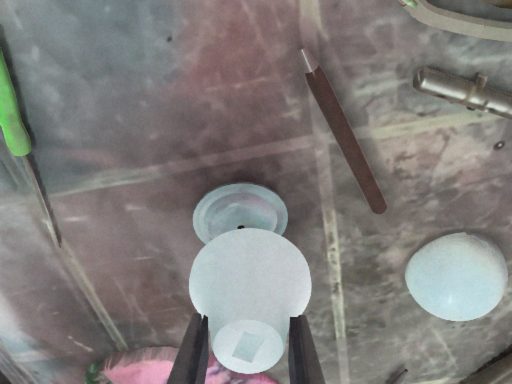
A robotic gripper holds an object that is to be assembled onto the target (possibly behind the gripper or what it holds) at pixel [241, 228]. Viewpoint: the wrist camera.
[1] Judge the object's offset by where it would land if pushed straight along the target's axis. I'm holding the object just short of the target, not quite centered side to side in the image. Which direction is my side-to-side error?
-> Rightward.
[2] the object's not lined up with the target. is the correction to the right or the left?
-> to the left
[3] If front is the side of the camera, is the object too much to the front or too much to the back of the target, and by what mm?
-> Too much to the back, 7.6 mm.
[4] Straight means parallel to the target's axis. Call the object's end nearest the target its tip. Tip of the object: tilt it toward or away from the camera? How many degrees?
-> Toward, 14°
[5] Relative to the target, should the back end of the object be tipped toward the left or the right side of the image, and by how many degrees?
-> Toward the right side, 4 degrees
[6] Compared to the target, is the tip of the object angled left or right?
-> Right.
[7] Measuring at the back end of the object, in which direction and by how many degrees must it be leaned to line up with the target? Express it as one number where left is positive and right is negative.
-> -4°
